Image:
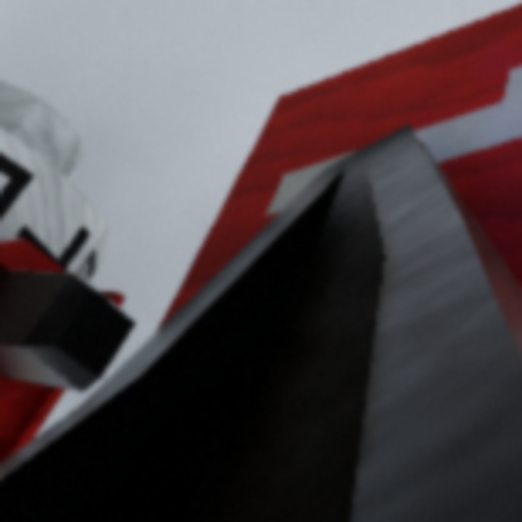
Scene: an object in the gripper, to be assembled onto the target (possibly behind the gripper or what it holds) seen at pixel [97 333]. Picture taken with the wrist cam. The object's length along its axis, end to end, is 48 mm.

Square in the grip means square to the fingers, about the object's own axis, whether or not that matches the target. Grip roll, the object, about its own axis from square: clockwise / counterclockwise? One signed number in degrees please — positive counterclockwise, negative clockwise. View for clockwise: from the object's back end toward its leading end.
1
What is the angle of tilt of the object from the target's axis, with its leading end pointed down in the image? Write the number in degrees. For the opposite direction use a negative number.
13
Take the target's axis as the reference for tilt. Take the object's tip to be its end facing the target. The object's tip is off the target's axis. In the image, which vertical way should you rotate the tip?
Up
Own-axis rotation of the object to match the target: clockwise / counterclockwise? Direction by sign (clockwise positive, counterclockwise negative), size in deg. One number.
1
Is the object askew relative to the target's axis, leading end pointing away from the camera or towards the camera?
Towards
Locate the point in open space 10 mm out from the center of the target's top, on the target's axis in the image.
(136, 338)
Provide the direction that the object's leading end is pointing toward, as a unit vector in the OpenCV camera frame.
[-0.80, 0.32, 0.50]
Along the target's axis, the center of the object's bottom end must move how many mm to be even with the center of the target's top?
38 mm
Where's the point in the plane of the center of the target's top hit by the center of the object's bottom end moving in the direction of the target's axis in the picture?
(100, 266)
